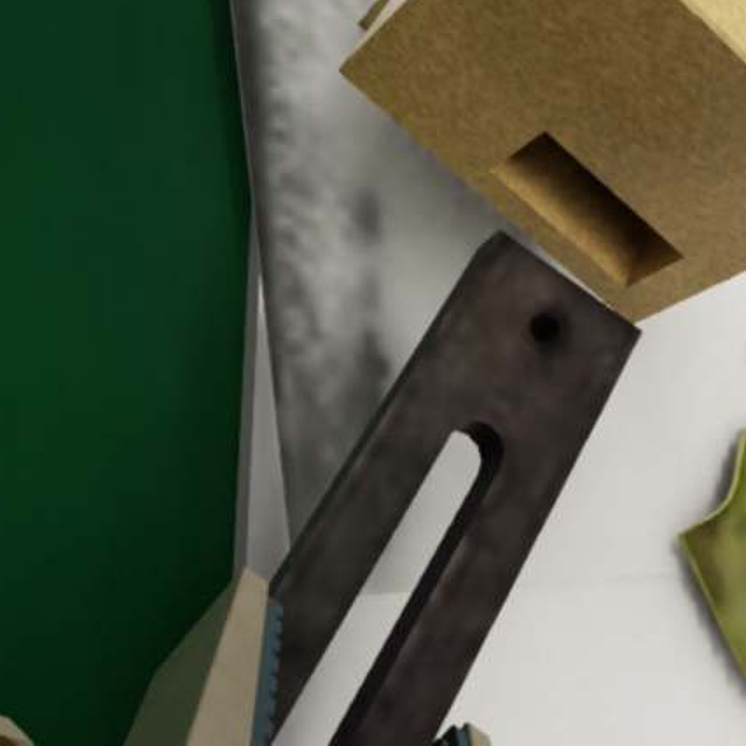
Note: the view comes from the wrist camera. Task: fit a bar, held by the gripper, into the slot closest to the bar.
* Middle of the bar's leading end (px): (559, 288)
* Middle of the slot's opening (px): (586, 213)
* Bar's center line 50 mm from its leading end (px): (415, 542)
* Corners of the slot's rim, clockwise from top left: (490, 170), (544, 130), (684, 257), (624, 288)
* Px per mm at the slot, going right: 5.4
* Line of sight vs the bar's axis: 62.6°
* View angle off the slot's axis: 45.0°
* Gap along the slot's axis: 20 mm
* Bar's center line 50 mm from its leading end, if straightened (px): (459, 535)
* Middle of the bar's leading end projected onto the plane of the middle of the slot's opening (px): (589, 214)
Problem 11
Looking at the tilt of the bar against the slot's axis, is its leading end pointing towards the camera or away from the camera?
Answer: Towards
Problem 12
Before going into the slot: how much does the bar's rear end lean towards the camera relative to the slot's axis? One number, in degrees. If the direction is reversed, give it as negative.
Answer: -13.0
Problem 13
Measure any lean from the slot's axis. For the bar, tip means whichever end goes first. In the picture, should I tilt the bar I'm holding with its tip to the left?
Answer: Yes
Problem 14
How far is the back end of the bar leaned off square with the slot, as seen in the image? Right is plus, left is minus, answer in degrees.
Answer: -6.6°
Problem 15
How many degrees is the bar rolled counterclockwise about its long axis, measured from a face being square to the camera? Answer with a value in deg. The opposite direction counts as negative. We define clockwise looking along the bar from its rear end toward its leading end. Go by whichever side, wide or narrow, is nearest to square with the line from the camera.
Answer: -13.3
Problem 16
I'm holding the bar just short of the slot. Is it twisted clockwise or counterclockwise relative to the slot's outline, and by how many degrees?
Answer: Counterclockwise, 10.2 degrees.
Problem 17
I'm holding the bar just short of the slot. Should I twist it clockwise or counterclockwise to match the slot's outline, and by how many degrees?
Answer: Clockwise, 10.2 degrees.
